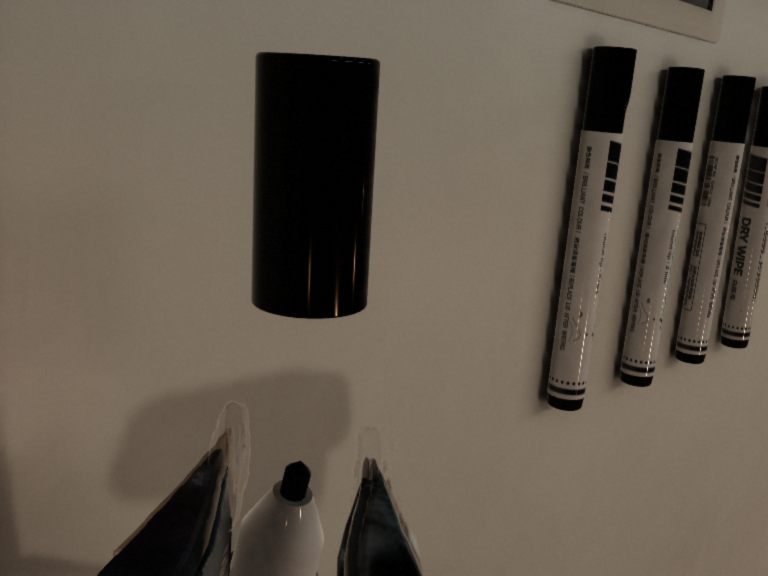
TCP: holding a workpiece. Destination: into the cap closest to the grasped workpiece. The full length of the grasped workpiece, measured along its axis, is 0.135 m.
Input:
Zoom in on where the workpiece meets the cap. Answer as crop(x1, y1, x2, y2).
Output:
crop(80, 116, 540, 576)
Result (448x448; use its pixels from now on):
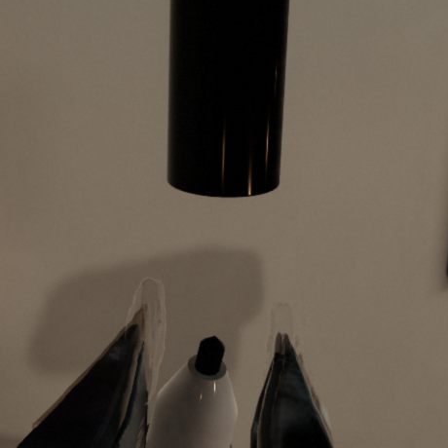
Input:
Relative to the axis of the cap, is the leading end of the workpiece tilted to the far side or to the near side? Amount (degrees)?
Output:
near side, 11.4 deg
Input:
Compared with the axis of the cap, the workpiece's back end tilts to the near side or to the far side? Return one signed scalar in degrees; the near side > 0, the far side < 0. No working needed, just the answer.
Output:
-11.4
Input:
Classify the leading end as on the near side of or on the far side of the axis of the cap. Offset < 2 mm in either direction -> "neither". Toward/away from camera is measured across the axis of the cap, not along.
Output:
far side
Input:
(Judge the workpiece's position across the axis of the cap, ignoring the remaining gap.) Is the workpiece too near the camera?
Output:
No
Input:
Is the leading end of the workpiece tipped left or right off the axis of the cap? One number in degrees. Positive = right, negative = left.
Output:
9.9
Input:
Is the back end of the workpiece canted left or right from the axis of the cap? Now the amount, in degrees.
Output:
left, 9.9 deg
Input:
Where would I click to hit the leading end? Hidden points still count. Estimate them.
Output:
(215, 335)
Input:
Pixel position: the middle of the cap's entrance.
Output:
(223, 181)
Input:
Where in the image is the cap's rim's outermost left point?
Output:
(172, 179)
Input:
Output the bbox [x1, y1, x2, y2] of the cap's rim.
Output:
[172, 168, 273, 196]
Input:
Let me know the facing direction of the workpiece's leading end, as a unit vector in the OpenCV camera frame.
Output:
[0.24, -0.88, -0.42]
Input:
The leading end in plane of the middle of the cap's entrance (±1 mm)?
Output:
no
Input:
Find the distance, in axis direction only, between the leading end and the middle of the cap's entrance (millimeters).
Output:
25.8 mm
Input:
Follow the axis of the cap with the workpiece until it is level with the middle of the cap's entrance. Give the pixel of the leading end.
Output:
(221, 169)
